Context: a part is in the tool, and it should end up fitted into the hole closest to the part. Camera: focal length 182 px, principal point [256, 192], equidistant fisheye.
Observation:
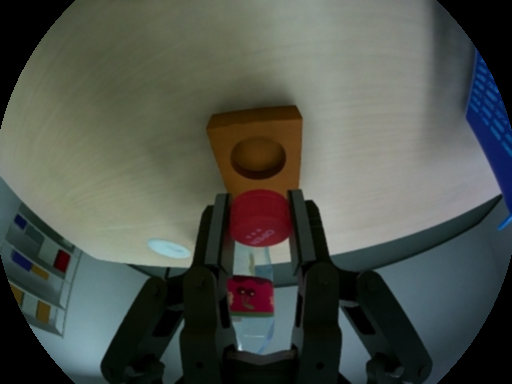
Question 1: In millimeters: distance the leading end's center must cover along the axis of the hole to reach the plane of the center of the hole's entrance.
35 mm

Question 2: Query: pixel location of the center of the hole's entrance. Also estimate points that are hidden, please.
[258, 160]

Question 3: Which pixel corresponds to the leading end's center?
[260, 208]

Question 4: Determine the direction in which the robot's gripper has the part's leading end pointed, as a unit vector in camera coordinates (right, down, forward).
[0.00, -0.74, 0.67]

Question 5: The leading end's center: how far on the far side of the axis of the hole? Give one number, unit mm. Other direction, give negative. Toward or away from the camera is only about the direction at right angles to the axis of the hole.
3

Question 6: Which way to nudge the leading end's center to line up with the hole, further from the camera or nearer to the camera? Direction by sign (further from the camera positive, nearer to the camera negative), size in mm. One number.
-3

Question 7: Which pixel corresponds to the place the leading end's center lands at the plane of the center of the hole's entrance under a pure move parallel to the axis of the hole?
[258, 163]

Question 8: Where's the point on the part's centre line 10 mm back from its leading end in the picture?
[260, 225]

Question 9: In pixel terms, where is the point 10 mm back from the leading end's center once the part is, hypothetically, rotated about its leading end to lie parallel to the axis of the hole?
[260, 226]
